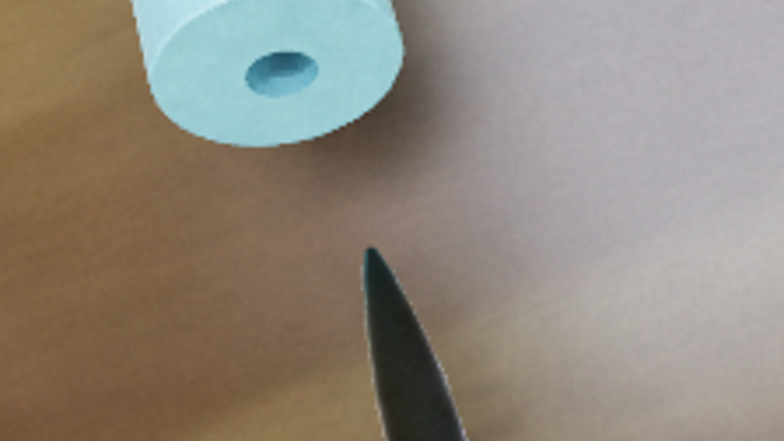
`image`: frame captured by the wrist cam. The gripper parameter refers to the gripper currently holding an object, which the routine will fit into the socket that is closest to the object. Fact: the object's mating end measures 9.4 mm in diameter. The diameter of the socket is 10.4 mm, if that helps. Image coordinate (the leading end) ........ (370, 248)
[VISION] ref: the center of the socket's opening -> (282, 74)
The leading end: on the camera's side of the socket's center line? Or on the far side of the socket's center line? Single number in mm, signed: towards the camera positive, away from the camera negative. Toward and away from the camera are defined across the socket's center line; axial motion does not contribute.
-9
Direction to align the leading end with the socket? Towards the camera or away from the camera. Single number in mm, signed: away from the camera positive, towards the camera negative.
-9
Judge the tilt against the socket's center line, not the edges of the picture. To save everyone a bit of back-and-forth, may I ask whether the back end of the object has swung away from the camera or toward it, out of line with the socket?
Toward
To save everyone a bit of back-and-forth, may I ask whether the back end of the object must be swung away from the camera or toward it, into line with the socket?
Away
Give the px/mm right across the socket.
7.1
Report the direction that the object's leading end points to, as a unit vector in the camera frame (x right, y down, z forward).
[-0.31, -0.78, 0.54]
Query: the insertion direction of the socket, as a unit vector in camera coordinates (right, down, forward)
[-0.30, -0.89, 0.34]
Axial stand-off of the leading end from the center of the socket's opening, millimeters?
26 mm
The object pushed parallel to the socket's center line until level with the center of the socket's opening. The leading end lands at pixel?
(328, 102)
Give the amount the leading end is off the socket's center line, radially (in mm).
11 mm
